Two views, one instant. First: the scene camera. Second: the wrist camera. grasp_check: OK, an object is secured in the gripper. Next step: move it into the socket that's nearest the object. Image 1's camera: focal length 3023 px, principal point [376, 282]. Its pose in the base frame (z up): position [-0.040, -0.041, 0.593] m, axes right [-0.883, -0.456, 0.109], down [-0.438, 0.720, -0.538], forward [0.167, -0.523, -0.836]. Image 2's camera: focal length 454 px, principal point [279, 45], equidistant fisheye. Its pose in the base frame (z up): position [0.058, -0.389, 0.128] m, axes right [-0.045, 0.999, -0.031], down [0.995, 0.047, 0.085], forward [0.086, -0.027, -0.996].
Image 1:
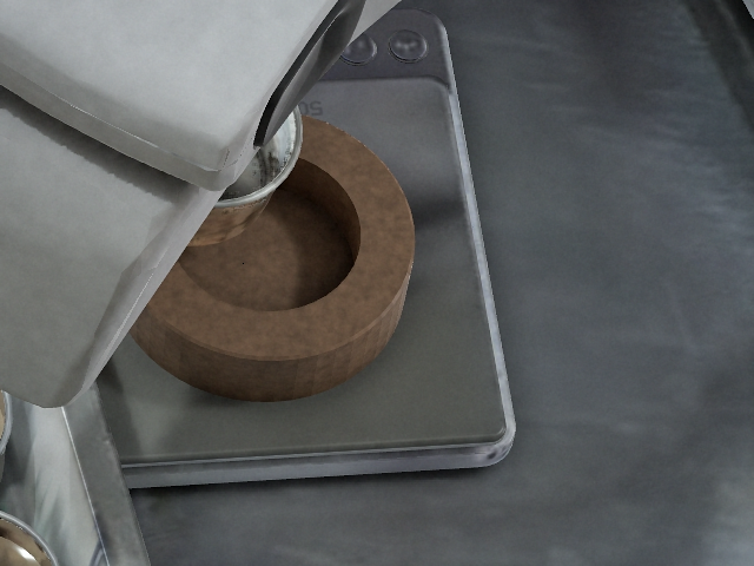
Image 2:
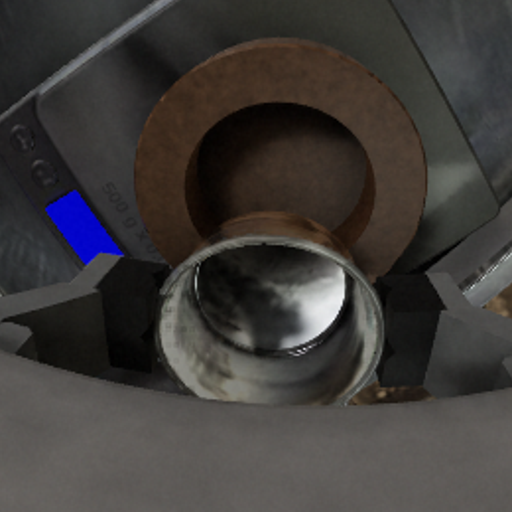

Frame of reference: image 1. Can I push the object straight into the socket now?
Not yet. Swing the object's rear end 9° left and 4° to the far side, pivoting on its leading end. Move the object 0.019 m right and 0.009 m to the near side. Then slide it straight in.
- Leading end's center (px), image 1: [184, 171]
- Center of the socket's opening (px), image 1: [265, 229]
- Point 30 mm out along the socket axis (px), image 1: [276, 152]
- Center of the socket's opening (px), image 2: [279, 196]
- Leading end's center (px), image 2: [271, 288]
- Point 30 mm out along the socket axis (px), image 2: [273, 269]
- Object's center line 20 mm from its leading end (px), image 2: [268, 332]
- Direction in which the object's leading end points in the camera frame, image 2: [0.01, 0.09, 1.00]
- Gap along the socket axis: 0.006 m
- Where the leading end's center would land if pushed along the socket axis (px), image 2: [272, 275]
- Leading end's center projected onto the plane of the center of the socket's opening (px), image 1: [183, 186]
